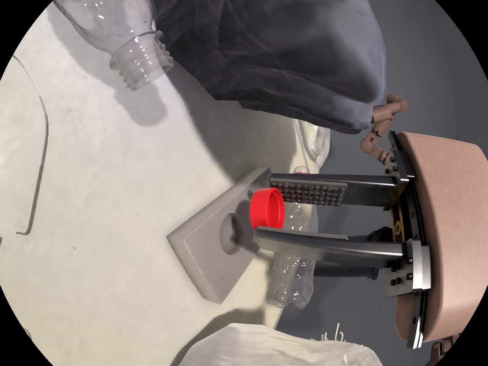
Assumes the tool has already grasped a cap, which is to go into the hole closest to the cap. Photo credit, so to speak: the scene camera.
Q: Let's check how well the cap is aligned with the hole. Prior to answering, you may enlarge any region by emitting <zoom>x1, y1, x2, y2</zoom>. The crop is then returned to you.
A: <zoom>170, 130, 330, 290</zoom>
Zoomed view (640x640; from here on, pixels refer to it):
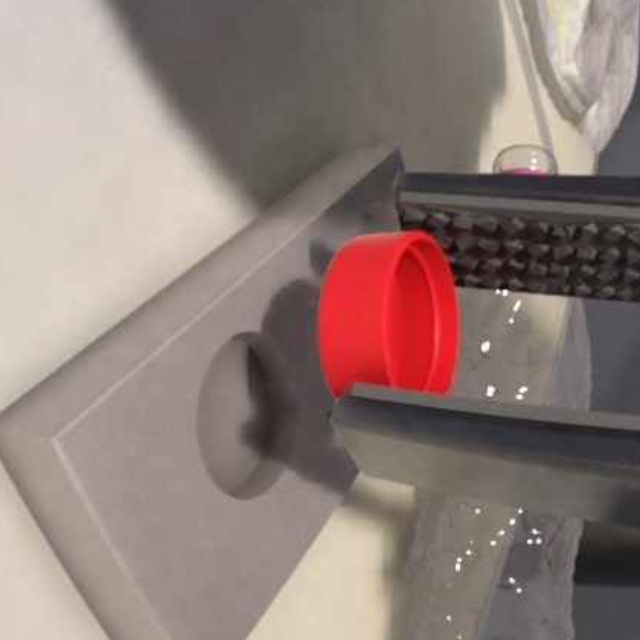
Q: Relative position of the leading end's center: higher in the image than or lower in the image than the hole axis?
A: Higher
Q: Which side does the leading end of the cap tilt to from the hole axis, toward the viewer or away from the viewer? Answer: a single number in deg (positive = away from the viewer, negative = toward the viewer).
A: 0
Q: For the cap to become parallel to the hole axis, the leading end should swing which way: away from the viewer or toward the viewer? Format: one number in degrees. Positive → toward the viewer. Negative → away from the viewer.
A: 0
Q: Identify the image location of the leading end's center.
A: (362, 327)
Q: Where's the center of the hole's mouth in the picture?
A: (252, 415)
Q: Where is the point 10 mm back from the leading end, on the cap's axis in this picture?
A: (417, 326)
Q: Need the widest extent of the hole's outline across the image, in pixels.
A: 168 px
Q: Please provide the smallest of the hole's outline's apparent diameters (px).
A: 102 px
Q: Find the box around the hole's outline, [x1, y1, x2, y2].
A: [196, 331, 298, 499]
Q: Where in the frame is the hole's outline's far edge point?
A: (298, 413)
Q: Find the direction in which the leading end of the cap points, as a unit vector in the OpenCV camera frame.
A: [-0.84, 0.09, 0.54]
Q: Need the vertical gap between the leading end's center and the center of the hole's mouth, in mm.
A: 23.3 mm
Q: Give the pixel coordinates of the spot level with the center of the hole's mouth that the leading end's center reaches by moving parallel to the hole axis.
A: (248, 330)
